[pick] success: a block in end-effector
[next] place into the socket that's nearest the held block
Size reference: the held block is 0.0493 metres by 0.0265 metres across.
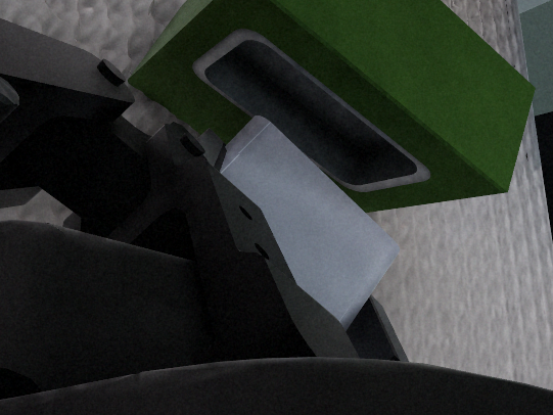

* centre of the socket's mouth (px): [308, 121]
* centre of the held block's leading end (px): [312, 191]
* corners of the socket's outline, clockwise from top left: [198, 73], [253, 34], [425, 171], [350, 187]
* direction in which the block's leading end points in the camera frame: [0.61, -0.63, 0.49]
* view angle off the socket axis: 62°
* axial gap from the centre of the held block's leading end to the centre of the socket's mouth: 0.009 m
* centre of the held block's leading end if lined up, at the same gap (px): [293, 151]
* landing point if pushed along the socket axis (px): [326, 163]
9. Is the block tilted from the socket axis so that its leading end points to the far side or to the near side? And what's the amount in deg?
far side, 1°
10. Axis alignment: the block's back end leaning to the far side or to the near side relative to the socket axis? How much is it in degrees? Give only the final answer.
near side, 1°
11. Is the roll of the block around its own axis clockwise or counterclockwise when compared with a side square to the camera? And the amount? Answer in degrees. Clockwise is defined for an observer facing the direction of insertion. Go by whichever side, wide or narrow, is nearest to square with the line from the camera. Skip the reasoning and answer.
clockwise, 9°
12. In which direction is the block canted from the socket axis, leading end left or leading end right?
right
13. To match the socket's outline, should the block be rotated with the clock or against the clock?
with
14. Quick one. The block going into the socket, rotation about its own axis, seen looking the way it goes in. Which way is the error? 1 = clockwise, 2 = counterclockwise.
2
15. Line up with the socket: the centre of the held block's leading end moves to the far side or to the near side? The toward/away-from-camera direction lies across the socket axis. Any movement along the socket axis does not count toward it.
near side
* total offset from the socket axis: 0.019 m
